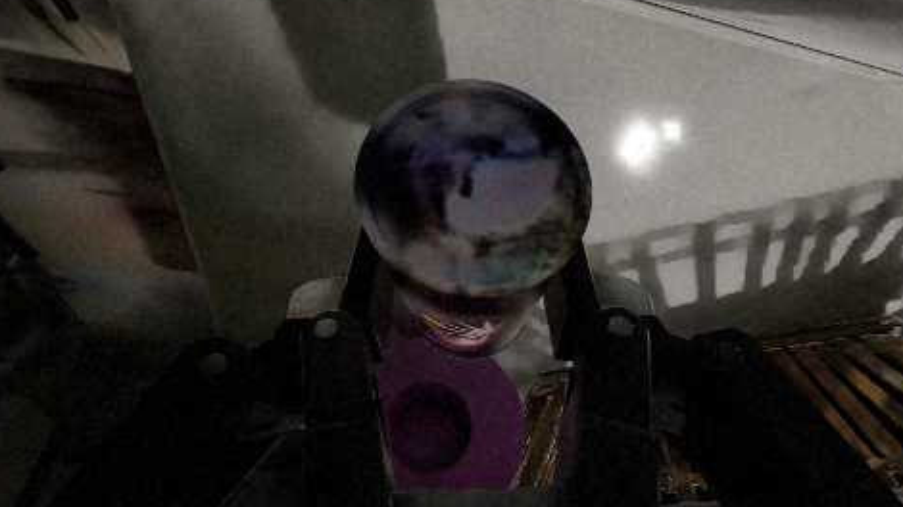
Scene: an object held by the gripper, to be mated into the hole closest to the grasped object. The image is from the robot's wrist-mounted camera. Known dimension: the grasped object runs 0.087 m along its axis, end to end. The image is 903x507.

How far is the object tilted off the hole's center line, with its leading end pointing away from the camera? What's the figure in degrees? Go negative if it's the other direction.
19
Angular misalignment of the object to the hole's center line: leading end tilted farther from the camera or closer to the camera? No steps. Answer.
Farther
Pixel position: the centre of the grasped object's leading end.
[467, 296]
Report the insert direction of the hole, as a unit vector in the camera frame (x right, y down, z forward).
[0.00, 0.61, 0.79]
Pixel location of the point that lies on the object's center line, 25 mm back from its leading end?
[468, 277]
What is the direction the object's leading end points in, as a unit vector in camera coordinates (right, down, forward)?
[-0.01, 0.33, 0.95]
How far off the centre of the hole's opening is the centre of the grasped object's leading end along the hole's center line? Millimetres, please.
Unclear from this far: probably 87 to 113 mm. A closer look would settle it.
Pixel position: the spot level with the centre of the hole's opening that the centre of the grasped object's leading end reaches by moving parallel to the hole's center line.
[469, 396]
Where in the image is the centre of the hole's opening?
[428, 424]
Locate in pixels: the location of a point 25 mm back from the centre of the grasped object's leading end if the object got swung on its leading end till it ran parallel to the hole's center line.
[467, 253]
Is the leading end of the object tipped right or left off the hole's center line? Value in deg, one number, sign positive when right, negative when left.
2
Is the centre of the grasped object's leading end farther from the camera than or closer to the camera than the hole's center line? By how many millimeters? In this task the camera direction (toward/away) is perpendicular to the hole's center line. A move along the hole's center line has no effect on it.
10.9 mm farther
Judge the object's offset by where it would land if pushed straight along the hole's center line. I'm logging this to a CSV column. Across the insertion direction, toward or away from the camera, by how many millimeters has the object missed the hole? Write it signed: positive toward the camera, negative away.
-10.9
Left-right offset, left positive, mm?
-21.9 mm
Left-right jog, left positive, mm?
21.9 mm
